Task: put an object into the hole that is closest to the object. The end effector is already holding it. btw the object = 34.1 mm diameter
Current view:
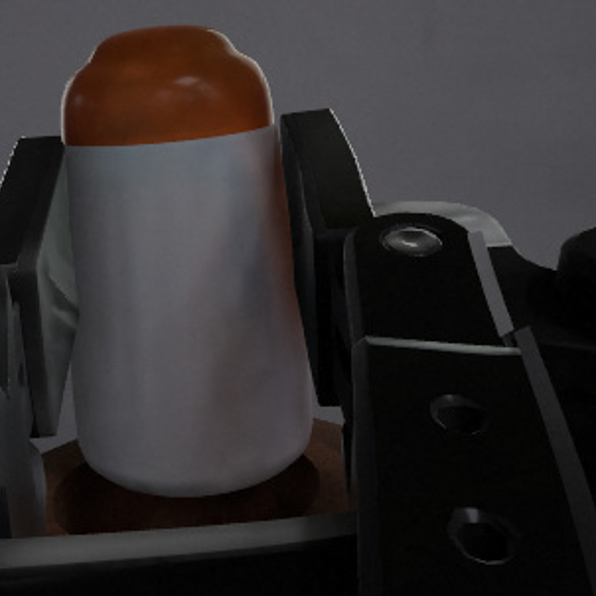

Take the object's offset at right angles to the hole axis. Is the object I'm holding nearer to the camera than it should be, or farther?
It's farther than it should be.
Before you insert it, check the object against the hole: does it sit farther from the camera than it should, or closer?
Farther
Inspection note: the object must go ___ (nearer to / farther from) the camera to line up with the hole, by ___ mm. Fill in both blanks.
Nearer to, 4.6 mm
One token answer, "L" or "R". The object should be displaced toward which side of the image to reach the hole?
L
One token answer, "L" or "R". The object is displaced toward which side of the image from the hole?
R
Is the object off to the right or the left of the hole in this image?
The right
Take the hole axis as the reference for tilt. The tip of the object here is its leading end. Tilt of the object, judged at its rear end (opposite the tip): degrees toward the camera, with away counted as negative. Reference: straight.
3°
